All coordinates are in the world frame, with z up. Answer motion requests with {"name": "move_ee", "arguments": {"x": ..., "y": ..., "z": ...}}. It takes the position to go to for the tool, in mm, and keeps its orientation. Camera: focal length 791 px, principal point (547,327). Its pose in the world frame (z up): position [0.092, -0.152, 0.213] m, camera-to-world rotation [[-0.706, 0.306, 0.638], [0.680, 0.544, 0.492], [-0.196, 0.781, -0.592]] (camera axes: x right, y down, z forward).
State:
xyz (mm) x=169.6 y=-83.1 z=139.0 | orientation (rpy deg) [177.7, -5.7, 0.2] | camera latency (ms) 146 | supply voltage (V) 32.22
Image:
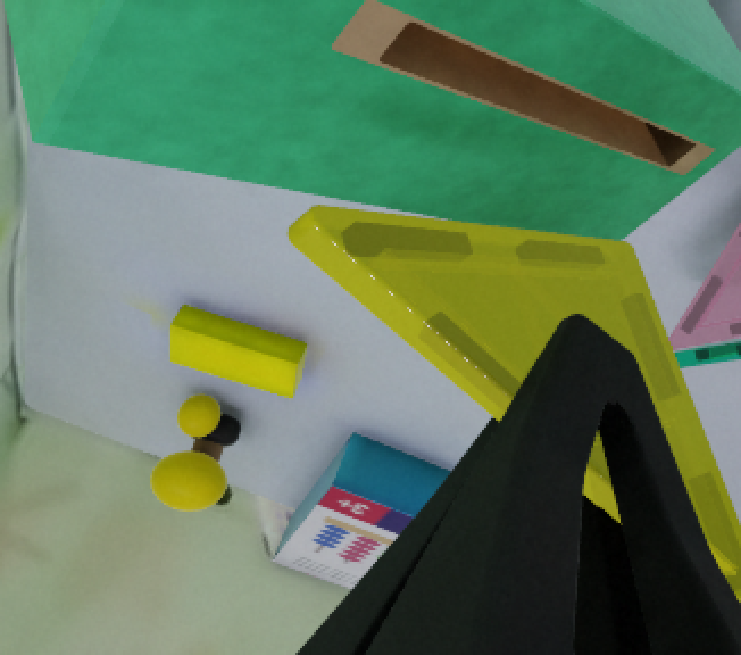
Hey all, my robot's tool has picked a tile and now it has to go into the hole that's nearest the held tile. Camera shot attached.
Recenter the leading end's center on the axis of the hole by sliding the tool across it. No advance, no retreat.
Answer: {"name": "move_ee", "arguments": {"x": 155.5, "y": -74.8, "z": 129.2}}
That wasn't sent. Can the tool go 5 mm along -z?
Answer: {"name": "move_ee", "arguments": {"x": 169.6, "y": -83.1, "z": 134.0}}
